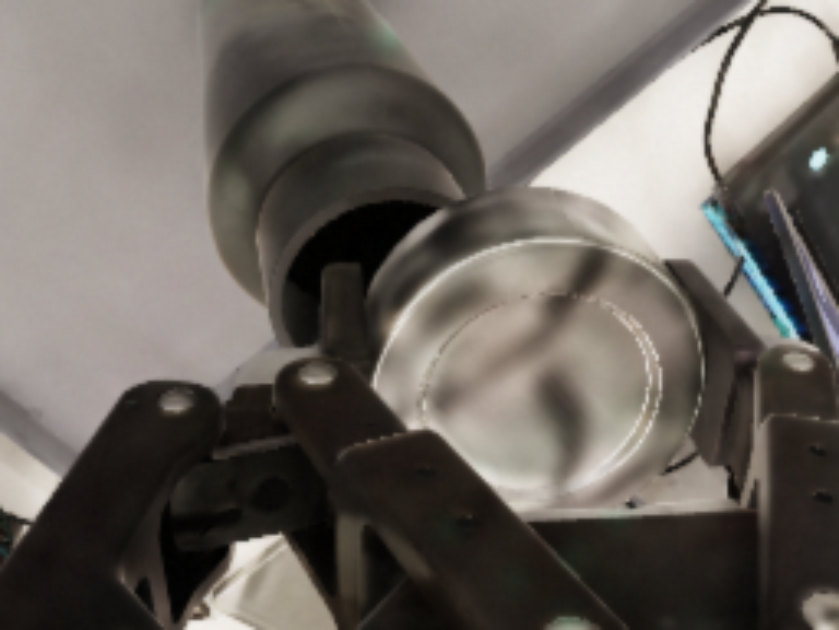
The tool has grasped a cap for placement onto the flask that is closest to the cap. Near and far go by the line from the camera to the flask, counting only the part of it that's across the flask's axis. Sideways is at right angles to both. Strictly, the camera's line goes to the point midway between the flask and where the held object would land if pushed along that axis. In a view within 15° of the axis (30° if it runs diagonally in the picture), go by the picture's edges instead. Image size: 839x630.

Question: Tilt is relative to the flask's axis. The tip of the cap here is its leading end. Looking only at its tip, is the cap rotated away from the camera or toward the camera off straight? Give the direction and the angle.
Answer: Away from the camera, 7°

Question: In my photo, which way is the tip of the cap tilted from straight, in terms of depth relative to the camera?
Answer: Away from the camera

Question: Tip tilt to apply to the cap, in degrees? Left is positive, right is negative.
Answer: +6°

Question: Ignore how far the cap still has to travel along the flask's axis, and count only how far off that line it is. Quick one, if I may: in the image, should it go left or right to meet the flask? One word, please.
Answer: left

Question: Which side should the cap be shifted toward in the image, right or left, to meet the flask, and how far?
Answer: Left, 19.2 mm
